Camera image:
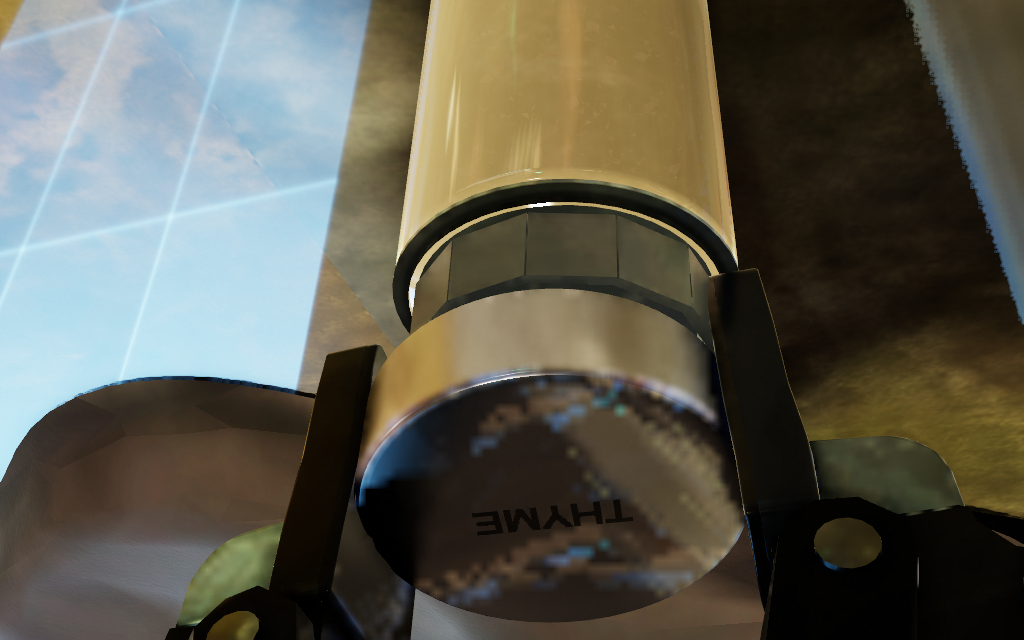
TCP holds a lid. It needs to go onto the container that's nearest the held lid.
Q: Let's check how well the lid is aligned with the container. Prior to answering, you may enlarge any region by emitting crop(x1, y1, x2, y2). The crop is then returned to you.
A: crop(240, 20, 860, 640)
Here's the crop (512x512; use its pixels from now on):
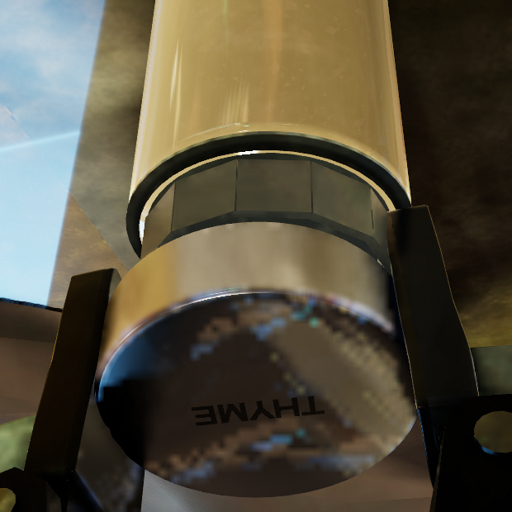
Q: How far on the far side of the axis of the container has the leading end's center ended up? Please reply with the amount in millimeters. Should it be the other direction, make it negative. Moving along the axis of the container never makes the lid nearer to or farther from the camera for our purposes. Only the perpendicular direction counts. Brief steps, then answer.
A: Leading end at x=256, y=338, container at x=268, y=290
Gap along the axis ≈ 6.2 mm
Pushed straight on, it lands at x=256, y=301
Its miss has a component of 11.8 px further from the camera
Scale that way ≈ 3.73 px/mm
Offset = 11.8 / 3.73 = 3.2 mm
Answer: 3.2
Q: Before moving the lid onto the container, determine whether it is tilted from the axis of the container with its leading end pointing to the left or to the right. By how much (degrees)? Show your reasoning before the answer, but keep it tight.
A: Leading end at x=256, y=338
10 mm back along its center line: x=257, y=393
If it were straight, that would be at x=254, y=402
The difference has a component of 2.7 px to the right
At about 7.4 px/mm, that's 2.7 / 7.4 = 0.4 mm
Its back end leans asin(0.4 / 10) = 2° that way, so its leading end points to the left
Answer: 2° left
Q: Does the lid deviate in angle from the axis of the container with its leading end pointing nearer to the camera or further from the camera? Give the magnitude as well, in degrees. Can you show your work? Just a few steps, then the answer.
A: Leading end at x=256, y=338
10 mm back along its center line: x=257, y=393
If it were straight, that would be at x=254, y=402
The difference has a component of 7.4 px nearer to the camera
At about 3.31 px/mm, that's 7.4 / 3.31 = 2.2 mm
Its back end leans asin(2.2 / 10) = 13° that way, so its leading end points further from the camera
Answer: 13° further
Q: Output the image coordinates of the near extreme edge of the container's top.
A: x=269, y=208
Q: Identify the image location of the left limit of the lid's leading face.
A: x=104, y=339
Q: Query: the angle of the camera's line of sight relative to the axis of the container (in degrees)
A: 57
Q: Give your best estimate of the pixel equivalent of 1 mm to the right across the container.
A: 6.9
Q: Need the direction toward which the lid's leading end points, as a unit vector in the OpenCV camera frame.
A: [0.01, -0.65, 0.76]
